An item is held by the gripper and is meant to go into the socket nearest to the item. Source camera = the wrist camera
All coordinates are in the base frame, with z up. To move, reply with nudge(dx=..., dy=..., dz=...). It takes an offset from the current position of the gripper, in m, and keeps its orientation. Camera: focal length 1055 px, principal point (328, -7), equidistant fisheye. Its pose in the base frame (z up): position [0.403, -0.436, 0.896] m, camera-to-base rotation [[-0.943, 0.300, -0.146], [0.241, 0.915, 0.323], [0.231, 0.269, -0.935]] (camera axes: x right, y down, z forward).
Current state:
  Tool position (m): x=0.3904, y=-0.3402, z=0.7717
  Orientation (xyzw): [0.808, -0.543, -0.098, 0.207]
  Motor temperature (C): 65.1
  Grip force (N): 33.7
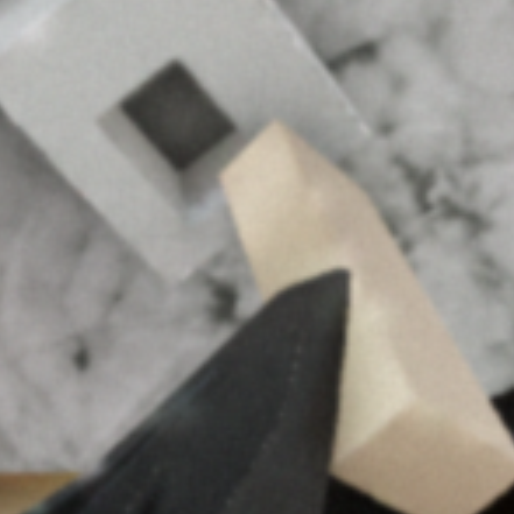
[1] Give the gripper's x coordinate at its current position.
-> 0.3904

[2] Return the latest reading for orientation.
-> [0.808, -0.543, -0.098, 0.207]

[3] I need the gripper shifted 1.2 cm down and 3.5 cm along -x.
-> nudge(dx=-0.0350, dy=0.0000, dz=-0.0120)

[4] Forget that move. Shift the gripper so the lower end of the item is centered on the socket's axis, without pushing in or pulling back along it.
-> nudge(dx=0.0170, dy=-0.0080, dz=0.0000)
